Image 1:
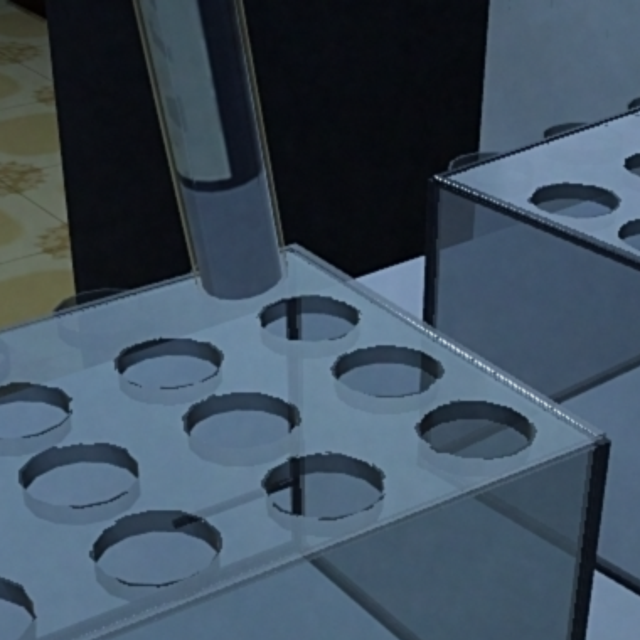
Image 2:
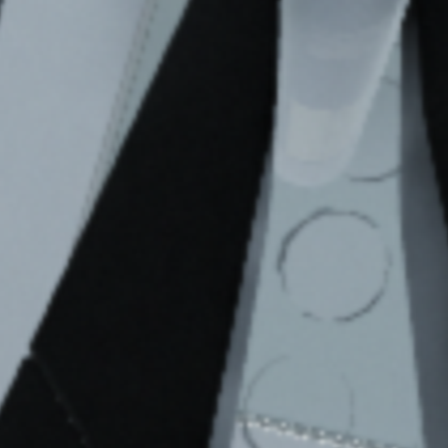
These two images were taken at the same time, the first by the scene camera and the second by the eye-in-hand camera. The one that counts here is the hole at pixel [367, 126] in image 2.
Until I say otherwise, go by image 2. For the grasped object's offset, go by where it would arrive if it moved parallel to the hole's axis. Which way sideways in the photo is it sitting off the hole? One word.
left

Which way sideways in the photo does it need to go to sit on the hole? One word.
right

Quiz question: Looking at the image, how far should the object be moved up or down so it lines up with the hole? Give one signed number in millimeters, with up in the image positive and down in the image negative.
+3.9 mm

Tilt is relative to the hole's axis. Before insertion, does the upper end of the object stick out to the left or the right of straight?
right
